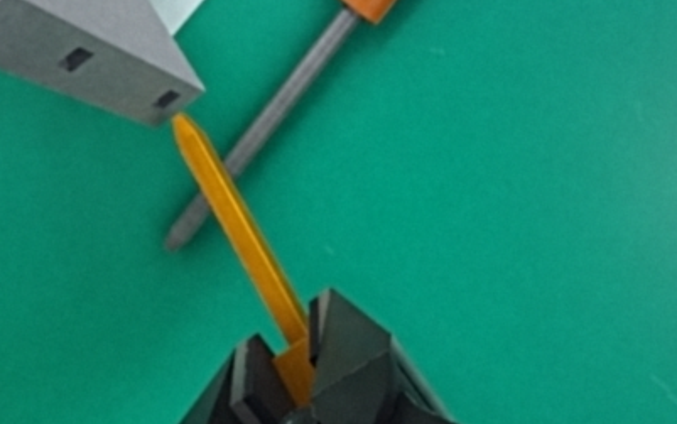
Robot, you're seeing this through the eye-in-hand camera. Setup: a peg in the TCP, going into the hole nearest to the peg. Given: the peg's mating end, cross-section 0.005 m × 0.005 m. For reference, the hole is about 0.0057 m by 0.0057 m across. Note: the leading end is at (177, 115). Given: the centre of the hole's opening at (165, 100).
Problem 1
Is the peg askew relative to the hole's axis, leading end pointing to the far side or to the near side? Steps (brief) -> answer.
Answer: If it were straight, the peg would be seen about 67° from end-on
It's seen about 72° from end-on
Its back end leans 72 - 67 = 5° to the far side, so its leading end points to the near side
Answer: near side
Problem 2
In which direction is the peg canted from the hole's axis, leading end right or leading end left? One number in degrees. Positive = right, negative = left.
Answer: 2
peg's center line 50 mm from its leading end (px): (293, 321)
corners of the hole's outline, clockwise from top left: (149, 105), (170, 89), (181, 94), (161, 110)
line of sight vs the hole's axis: 65°
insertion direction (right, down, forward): [-0.53, -0.75, 0.39]
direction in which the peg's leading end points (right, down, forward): [-0.51, -0.80, 0.31]
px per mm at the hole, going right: 4.6
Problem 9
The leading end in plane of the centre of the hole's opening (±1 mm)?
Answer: no
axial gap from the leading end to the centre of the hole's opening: 4.7 mm
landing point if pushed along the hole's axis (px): (167, 98)
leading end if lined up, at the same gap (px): (176, 117)
